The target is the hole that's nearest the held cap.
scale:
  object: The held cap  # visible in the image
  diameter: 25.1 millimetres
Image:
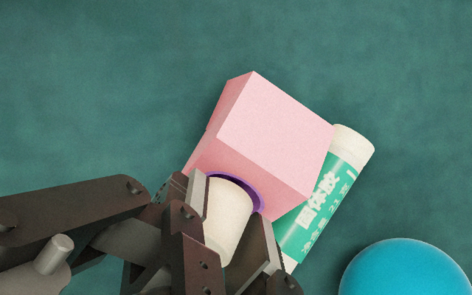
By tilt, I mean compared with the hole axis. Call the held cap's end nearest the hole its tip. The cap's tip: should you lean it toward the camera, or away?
toward
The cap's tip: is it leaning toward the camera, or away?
away
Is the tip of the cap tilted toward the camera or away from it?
away
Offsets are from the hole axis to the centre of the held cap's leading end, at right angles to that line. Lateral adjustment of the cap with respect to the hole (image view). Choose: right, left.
Right
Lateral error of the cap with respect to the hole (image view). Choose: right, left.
Left
